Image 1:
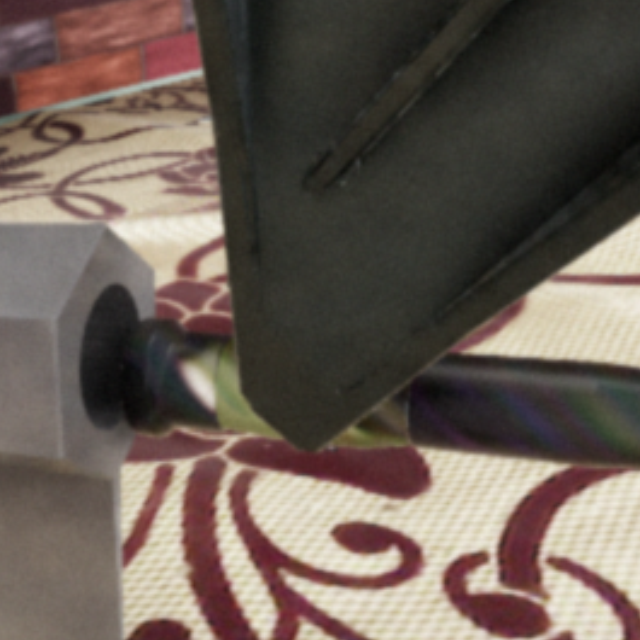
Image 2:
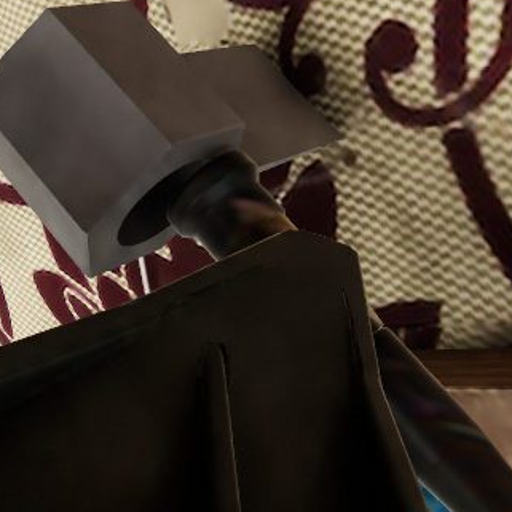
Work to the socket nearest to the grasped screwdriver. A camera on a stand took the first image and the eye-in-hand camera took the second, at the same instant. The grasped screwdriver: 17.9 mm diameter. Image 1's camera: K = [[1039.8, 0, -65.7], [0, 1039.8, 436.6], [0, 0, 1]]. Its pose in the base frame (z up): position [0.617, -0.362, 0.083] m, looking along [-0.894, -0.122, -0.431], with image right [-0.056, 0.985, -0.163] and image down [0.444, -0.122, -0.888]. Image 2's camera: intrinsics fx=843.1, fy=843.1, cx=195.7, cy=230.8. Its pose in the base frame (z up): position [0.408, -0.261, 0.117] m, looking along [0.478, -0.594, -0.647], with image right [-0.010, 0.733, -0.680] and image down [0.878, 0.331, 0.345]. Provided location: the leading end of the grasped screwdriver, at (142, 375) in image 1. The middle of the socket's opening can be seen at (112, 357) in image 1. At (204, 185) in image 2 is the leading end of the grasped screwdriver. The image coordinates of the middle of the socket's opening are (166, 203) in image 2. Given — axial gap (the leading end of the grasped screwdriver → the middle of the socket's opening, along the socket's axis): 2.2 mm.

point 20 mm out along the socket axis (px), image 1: (248, 368)
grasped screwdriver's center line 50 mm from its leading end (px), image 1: (519, 408)
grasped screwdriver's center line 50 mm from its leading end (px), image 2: (408, 409)
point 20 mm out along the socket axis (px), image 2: (240, 288)
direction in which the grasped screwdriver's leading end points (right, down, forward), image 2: [-0.64, -0.72, 0.28]
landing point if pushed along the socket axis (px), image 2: (196, 176)
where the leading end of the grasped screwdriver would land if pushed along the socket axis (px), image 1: (129, 374)

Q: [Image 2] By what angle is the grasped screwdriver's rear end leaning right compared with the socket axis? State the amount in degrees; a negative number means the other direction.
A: 0

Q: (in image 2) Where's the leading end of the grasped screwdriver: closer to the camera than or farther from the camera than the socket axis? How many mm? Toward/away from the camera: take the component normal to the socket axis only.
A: 0 mm

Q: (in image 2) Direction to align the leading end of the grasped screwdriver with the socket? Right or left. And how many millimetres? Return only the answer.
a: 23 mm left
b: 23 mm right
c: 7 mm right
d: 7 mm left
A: d

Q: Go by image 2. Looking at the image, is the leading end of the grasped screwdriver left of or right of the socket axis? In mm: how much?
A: right, 7 mm

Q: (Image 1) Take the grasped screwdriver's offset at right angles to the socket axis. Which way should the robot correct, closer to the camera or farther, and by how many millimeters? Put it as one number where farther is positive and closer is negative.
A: -7 mm
